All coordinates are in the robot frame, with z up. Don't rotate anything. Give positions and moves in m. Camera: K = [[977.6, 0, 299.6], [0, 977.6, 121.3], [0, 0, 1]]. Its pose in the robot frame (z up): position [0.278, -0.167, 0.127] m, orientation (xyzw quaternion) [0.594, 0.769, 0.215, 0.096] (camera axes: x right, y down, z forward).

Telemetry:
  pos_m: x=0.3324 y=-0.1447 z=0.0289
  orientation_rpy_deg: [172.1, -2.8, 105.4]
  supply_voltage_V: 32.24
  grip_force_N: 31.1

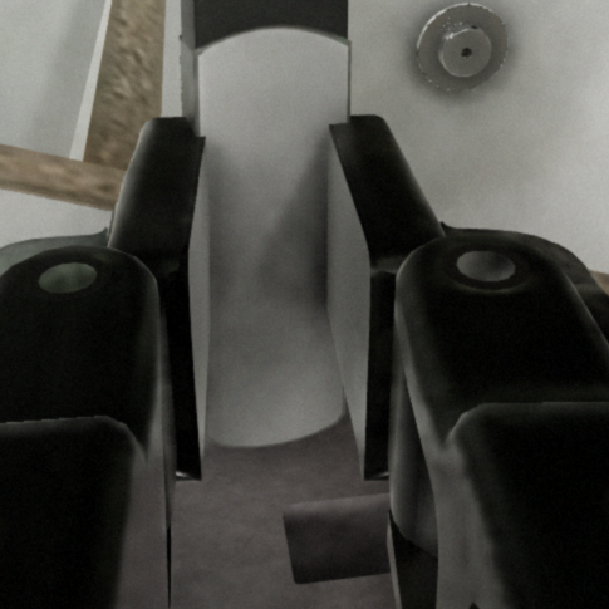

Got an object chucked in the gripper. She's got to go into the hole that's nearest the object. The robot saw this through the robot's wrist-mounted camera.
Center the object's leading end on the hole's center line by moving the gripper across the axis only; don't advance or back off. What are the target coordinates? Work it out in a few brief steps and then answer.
Now at x=0.3324 y=-0.1447 z=0.0289
Move by x=-0.0029 y=0.0111 z=0.0093
x: 0.3324 - 0.0029 = 0.3295
y: -0.1447 + 0.0111 = -0.1336
z: 0.0289 + 0.0093 = 0.0382
Answer: x=0.3295 y=-0.1336 z=0.0382
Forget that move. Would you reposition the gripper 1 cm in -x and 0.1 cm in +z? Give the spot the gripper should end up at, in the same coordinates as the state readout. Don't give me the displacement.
x=0.3224 y=-0.1447 z=0.0299
